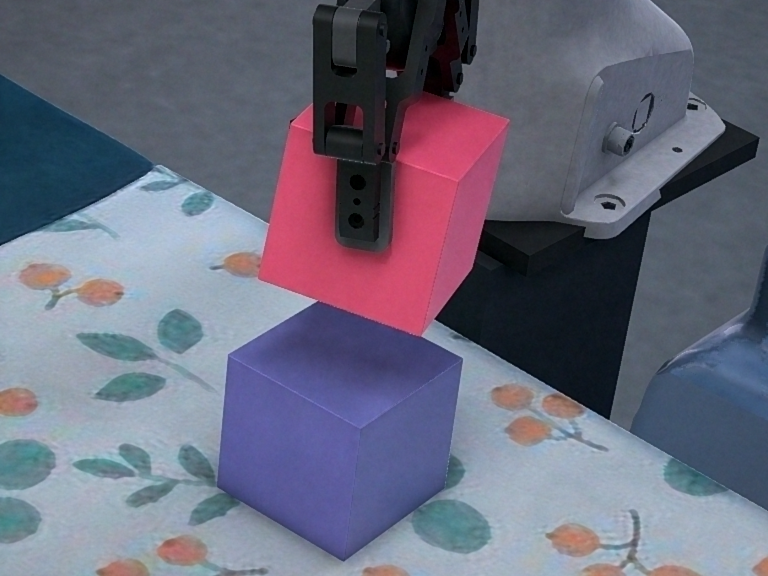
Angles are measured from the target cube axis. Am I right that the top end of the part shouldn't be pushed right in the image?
Yes
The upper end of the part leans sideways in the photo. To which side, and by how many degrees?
Right, 5°
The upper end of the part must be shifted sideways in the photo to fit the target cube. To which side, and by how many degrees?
Left, 5°
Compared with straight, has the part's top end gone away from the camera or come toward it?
Away
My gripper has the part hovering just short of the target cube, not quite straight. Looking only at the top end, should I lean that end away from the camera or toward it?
Toward the camera.
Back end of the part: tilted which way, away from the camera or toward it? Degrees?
Away from the camera, 5°
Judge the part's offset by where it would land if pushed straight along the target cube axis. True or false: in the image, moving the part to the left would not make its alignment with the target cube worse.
True
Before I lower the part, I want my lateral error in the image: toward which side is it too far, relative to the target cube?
The right.
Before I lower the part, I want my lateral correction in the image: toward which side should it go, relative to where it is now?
The left.
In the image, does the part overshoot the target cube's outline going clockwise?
No.
